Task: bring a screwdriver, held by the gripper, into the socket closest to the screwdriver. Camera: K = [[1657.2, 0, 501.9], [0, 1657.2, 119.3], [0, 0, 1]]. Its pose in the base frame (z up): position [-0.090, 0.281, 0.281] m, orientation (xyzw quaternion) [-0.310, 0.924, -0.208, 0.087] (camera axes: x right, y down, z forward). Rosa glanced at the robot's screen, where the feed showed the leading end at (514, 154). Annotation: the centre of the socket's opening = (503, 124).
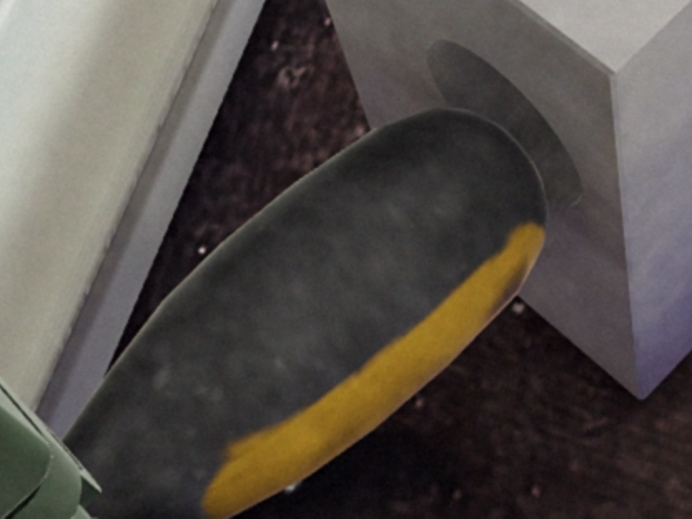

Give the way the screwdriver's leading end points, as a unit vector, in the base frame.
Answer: [-0.14, -0.99, -0.09]
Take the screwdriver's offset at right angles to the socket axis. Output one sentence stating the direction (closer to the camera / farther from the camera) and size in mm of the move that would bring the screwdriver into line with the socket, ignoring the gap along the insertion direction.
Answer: Move it 3.5 mm closer to the camera.
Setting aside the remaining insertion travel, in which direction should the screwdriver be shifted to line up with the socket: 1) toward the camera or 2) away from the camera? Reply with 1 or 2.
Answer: 1
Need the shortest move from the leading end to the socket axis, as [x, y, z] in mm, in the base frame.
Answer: [2.7, -0.3, 4.7]
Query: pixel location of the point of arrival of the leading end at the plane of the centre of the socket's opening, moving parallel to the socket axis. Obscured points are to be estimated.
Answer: (517, 150)
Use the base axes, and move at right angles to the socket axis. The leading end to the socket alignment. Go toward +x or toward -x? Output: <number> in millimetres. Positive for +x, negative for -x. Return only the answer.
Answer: 2.7
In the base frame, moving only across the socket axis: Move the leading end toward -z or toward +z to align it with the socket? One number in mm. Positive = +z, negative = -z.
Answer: 4.7
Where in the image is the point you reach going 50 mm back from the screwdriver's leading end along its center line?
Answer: (241, 385)
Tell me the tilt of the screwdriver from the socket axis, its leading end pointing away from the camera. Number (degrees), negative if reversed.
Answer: 4
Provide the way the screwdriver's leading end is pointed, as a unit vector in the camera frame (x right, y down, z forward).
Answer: [0.72, -0.60, 0.36]
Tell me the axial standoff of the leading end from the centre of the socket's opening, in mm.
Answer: 0.7 mm
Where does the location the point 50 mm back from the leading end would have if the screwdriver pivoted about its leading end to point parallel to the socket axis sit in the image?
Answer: (252, 403)
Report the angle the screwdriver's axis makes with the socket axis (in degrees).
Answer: 5 deg
